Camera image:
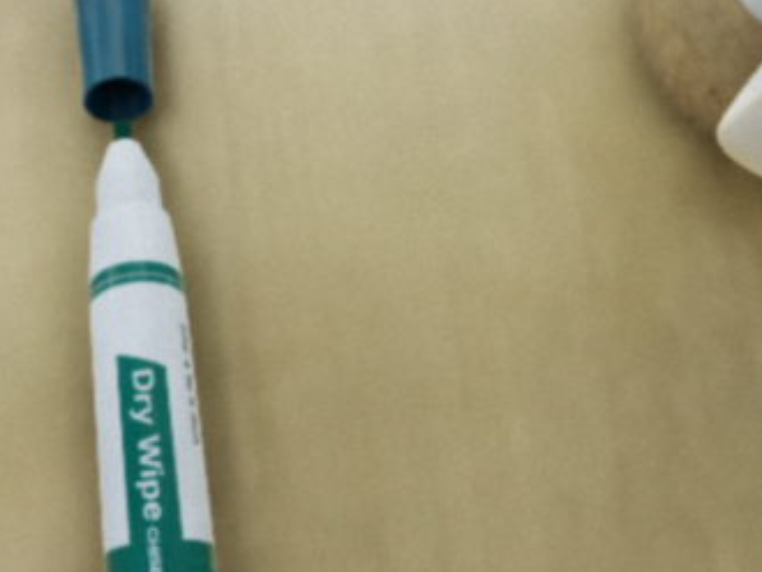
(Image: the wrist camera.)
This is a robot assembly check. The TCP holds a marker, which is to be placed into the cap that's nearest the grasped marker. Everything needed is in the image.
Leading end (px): (121, 120)
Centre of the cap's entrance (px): (118, 100)
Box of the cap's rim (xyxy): [86, 79, 149, 121]
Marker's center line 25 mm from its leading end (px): (131, 229)
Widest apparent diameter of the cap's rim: 63 px
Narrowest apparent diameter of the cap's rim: 41 px
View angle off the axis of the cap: 53 degrees
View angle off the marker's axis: 51 degrees
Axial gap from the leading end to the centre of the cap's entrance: 6 mm
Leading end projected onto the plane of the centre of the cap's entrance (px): (119, 93)

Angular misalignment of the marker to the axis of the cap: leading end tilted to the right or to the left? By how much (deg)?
0 degrees

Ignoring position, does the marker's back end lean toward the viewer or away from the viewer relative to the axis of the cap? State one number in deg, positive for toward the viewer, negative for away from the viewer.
+3

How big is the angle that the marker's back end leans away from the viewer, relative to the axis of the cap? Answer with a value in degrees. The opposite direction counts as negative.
-3

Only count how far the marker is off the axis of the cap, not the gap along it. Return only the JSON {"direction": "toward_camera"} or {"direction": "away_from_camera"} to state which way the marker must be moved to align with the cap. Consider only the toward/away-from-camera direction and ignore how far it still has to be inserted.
{"direction": "away_from_camera"}

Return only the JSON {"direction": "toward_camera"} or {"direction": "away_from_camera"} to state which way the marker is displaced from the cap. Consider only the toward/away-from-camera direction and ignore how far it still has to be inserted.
{"direction": "toward_camera"}
